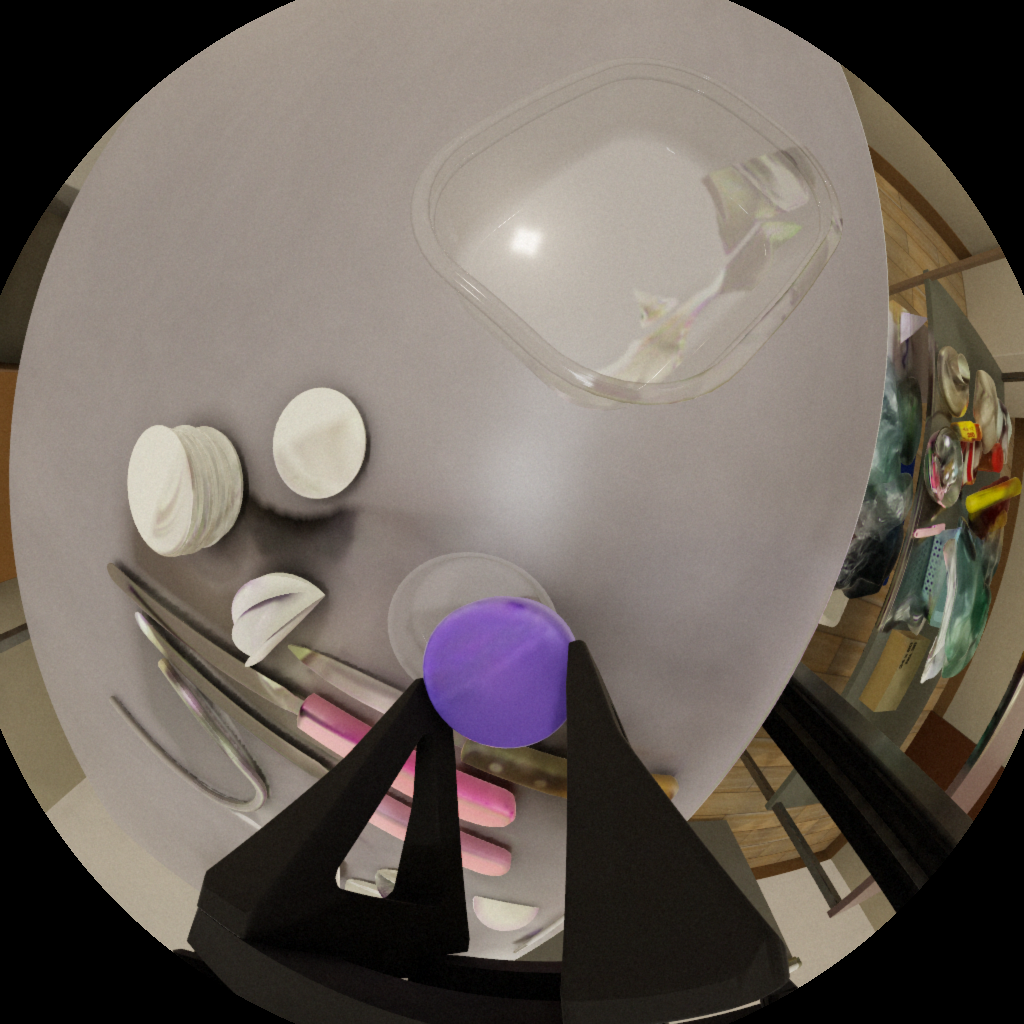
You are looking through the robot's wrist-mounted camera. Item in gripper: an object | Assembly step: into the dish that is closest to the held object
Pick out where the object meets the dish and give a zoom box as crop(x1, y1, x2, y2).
crop(290, 410, 700, 820)
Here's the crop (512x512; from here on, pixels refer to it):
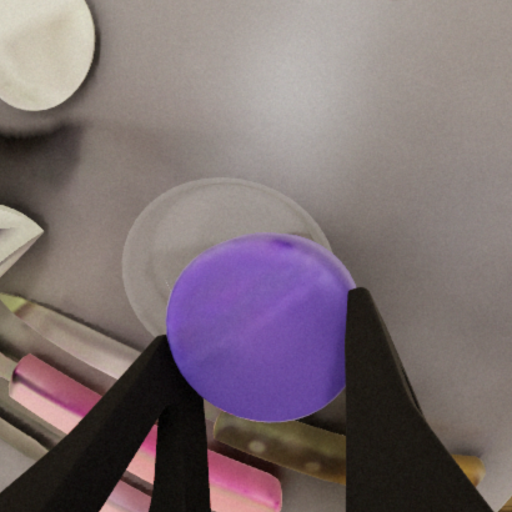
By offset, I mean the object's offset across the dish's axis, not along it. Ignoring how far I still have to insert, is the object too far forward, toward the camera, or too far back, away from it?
It's too far forward.
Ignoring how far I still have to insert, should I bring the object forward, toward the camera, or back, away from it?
I should bring it back.
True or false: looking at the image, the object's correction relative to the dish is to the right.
False
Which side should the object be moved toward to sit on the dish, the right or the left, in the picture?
left
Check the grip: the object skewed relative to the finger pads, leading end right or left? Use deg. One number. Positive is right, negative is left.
0
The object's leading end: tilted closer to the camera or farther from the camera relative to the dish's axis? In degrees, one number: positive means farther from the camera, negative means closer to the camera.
11
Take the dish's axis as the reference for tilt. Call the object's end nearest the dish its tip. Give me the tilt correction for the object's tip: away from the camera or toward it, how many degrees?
Toward the camera, 11°
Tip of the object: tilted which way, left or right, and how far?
15° to the right
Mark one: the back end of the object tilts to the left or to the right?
left
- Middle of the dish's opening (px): (226, 282)
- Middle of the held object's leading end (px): (279, 311)
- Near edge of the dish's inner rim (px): (242, 185)
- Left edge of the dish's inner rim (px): (127, 261)
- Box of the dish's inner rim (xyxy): [128, 183, 330, 364]
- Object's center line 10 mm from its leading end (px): (267, 324)
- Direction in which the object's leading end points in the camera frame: [0.26, 0.08, 0.96]
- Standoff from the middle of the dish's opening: 20.3 mm
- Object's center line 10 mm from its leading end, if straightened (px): (277, 335)
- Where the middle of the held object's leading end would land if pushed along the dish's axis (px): (281, 273)
